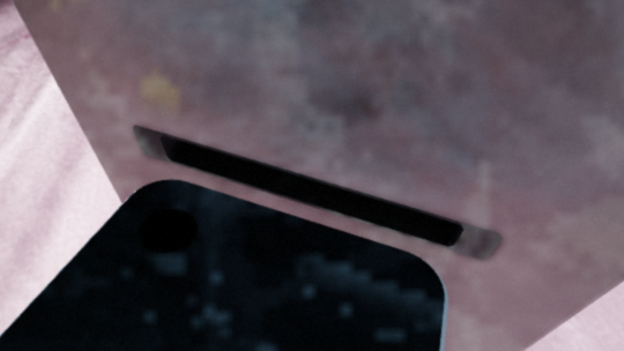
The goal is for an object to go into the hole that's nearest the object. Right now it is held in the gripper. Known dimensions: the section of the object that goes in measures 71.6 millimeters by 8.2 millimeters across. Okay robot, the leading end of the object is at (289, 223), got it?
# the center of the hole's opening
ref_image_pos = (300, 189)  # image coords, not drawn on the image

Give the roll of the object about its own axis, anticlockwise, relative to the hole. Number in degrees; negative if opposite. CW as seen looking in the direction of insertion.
0.2
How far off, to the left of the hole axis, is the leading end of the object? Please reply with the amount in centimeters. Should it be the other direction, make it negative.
-0.1
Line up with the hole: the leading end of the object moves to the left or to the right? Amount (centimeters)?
left, 0.1 cm
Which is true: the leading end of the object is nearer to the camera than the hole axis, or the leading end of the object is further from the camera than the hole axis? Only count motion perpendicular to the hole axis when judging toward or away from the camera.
further
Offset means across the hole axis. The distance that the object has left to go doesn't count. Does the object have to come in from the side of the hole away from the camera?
Yes
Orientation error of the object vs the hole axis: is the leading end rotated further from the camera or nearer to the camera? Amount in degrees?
further, 13.6 degrees
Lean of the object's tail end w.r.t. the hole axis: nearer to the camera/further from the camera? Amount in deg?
nearer, 13.6 degrees
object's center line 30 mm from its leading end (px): (234, 338)
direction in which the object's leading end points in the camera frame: [0.32, -0.56, 0.76]
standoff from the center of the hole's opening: 0.8 cm
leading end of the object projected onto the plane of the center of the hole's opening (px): (301, 194)
